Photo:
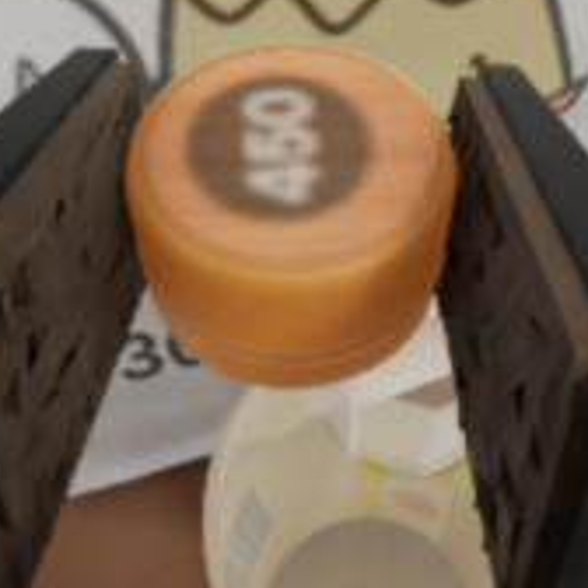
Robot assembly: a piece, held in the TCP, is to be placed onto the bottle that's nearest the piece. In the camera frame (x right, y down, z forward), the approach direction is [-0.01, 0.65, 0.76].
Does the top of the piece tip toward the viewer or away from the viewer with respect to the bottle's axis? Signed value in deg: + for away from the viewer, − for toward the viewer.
-4
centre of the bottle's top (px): (419, 322)
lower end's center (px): (294, 258)
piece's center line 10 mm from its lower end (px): (293, 202)
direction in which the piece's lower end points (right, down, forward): [-0.04, 0.59, 0.80]
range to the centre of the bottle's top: 9.6 cm
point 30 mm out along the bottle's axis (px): (448, 141)
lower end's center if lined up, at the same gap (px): (428, 265)
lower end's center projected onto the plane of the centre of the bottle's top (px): (297, 315)
